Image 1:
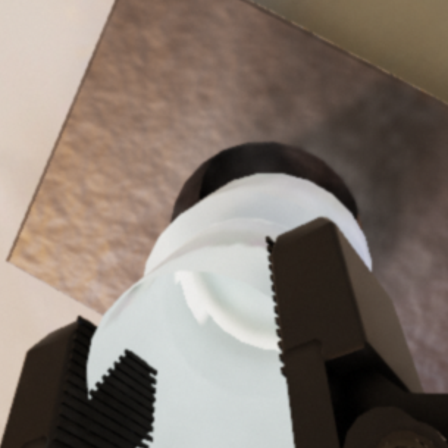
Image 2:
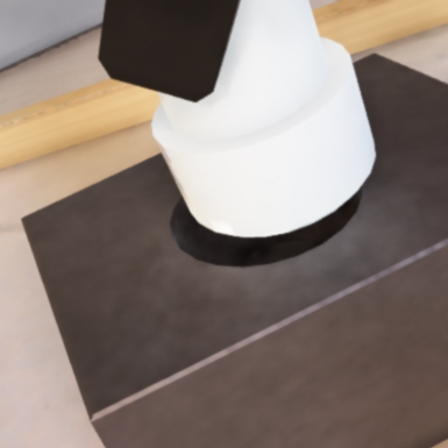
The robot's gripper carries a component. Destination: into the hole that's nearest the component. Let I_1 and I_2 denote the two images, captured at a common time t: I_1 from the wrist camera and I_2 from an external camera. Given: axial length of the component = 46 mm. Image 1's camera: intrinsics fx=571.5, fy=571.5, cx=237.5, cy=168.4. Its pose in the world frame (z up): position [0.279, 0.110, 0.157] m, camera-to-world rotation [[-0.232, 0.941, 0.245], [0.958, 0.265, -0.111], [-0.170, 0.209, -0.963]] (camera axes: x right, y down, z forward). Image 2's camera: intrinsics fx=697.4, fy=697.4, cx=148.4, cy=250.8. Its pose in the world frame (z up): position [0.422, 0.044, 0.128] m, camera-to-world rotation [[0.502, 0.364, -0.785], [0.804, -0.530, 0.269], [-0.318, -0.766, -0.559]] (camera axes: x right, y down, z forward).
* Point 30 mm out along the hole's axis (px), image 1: (237, 306)
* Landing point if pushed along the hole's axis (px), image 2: (284, 199)
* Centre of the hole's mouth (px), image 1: (263, 240)
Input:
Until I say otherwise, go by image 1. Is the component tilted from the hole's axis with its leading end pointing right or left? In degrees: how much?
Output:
Right, 5°
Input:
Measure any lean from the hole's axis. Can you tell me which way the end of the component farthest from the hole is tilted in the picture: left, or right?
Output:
Left
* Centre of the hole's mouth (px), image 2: (261, 203)
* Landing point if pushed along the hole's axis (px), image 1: (276, 259)
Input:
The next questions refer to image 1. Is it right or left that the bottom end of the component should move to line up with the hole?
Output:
Left
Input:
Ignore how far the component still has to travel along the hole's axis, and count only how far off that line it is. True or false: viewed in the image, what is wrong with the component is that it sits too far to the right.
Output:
True
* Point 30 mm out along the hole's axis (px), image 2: (223, 67)
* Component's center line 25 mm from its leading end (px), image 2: (238, 67)
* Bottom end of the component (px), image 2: (279, 179)
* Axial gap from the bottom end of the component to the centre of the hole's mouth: 5 mm
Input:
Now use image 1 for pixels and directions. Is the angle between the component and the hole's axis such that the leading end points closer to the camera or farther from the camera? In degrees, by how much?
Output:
Farther, 1°
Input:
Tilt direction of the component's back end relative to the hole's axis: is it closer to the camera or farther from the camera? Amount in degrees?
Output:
Closer, 1°
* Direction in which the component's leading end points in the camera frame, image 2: [0.40, 0.72, 0.57]
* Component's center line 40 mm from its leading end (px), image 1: (213, 375)
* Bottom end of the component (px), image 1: (273, 268)
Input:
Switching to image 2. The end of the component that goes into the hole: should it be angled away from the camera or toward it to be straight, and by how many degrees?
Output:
Toward the camera, 2°
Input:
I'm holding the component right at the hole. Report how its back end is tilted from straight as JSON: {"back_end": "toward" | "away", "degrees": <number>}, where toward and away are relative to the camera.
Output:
{"back_end": "toward", "degrees": 2}
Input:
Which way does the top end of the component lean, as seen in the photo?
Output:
Left
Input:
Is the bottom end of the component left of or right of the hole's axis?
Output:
Right
